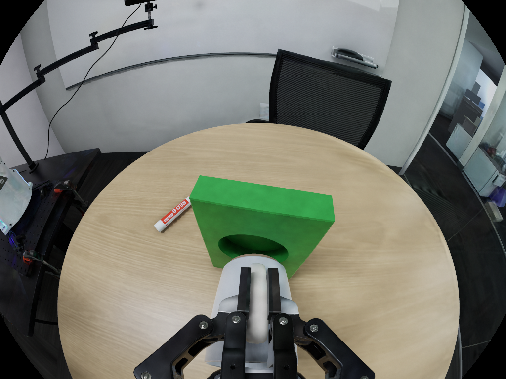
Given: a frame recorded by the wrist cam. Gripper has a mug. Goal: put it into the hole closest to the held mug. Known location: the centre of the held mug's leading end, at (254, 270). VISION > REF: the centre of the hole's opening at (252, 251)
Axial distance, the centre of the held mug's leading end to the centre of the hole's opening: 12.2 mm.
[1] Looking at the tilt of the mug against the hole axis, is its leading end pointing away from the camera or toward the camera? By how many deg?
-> 17 deg away
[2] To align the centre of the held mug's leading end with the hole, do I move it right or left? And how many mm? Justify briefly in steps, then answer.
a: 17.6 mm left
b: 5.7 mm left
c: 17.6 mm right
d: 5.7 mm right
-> Leading end at (254, 270), hole at (252, 251)
Gap along the axis ≈ 12.2 mm
Pushed straight in, it lands at (255, 261)
Its miss has a component of 4.6 px right
Scale that way ≈ 0.81 px/mm
Offset = 4.6 / 0.81 = 5.7 mm
So: b
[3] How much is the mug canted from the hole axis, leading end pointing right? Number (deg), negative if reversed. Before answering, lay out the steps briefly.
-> Leading end at (254, 270)
50 mm back along its center line: (253, 305)
If it were straight, that would be at (247, 307)
The difference has a component of 4.8 px right
At about 0.87 px/mm, that's 4.8 / 0.87 = 5.5 mm
Its rear end leans asin(5.5 / 50) = 6° that way, so its leading end points left
So: -6
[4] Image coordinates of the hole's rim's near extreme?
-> (255, 235)
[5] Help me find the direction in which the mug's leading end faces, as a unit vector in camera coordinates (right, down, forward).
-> [0.03, -0.53, 0.85]
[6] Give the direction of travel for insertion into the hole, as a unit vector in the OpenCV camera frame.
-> [0.16, -0.74, 0.66]
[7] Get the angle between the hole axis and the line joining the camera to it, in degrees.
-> 67
